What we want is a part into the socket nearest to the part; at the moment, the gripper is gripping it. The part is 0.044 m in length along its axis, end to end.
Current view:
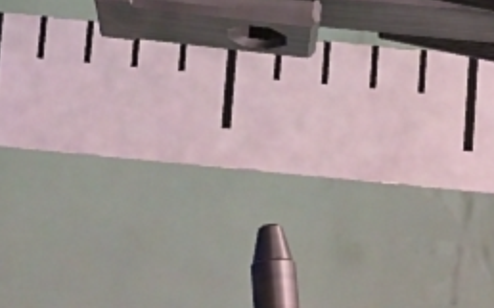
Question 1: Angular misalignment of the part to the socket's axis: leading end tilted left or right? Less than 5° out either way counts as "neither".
Left
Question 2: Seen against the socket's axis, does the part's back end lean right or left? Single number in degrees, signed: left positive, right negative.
-10
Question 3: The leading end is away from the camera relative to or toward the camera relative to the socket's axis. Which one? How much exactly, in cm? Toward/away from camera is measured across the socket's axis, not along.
Toward, 0.03 cm
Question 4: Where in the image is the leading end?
[270, 226]
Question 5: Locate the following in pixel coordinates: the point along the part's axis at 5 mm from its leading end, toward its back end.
[273, 271]
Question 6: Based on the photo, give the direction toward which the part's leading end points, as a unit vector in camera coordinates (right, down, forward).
[-0.04, -0.89, 0.46]
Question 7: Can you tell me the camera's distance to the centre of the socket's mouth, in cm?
19.8 cm
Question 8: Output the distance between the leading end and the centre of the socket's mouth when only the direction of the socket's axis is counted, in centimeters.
2.23 cm
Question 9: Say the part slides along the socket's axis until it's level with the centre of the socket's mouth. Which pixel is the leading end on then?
[289, 39]
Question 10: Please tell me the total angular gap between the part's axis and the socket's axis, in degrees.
10°
